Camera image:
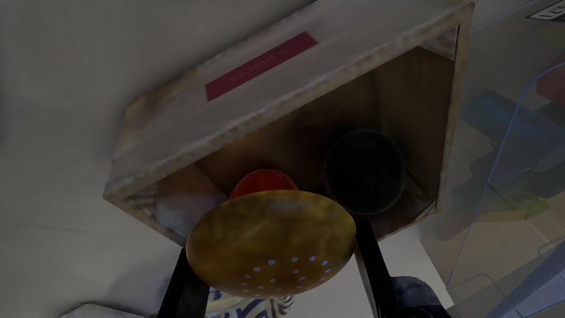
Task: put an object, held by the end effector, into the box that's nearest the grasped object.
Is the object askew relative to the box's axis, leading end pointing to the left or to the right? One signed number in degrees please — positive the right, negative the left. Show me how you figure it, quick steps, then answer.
Leading end at (273, 239)
20 mm back along its center line: (277, 286)
If it were straight, that would be at (286, 283)
The difference has a component of 8.9 px to the left
At about 2.59 px/mm, that's 8.9 / 2.59 = 3.4 mm
Its rear end leans asin(3.4 / 20) = 10° that way, so its leading end points to the right
Answer: 10

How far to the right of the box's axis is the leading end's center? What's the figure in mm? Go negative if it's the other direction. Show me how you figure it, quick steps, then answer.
Leading end at (273, 239), box at (327, 206)
Gap along the axis ≈ 9.0 mm
Pushed straight in, it lands at (268, 222)
Its miss has a component of 61.3 px to the left
Scale that way ≈ 2.09 px/mm
Offset = 61.3 / 2.09 = 29.3 mm
Answer: -29.3

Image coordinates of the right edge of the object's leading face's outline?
(351, 220)

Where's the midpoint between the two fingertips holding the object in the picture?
(275, 232)

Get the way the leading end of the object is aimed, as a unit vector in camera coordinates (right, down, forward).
[-0.11, -0.68, 0.72]
